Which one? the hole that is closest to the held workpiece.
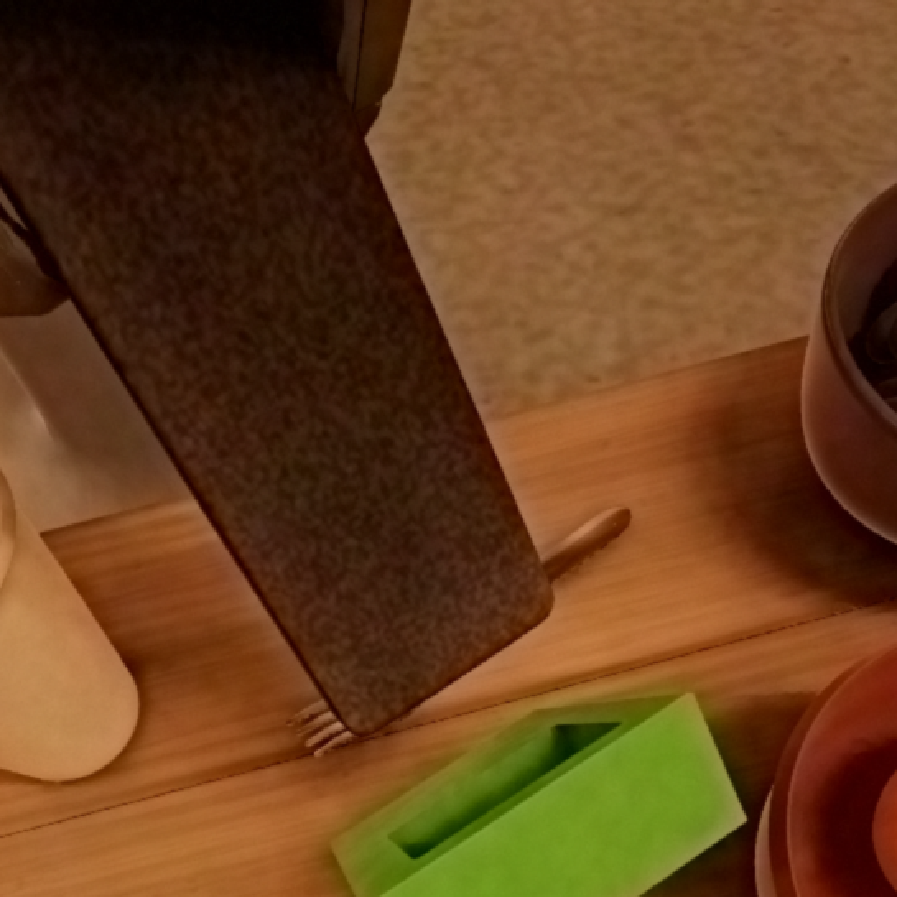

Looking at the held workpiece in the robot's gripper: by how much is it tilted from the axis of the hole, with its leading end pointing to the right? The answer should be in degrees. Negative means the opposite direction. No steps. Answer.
-1
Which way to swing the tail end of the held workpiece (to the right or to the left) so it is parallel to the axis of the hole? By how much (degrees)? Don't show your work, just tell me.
left, 1°
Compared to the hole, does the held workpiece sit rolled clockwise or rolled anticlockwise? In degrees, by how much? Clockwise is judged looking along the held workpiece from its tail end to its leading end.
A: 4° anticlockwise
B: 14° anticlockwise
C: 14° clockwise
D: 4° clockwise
D
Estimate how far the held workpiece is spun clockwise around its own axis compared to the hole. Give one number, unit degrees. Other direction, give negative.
4
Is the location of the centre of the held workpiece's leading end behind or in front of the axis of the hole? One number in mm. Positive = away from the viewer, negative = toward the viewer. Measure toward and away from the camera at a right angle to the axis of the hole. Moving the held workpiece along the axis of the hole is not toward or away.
1.5
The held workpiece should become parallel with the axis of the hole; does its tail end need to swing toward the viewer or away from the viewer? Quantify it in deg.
away, 7°
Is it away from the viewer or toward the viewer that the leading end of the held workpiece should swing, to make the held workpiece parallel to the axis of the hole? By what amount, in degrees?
toward, 7°
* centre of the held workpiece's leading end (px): (441, 677)
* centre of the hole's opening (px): (494, 783)
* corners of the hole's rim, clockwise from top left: (385, 835), (556, 724), (625, 721), (414, 860)
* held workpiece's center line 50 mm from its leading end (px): (319, 447)
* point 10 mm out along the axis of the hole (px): (474, 747)
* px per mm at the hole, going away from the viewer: 1.1
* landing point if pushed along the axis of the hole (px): (498, 780)
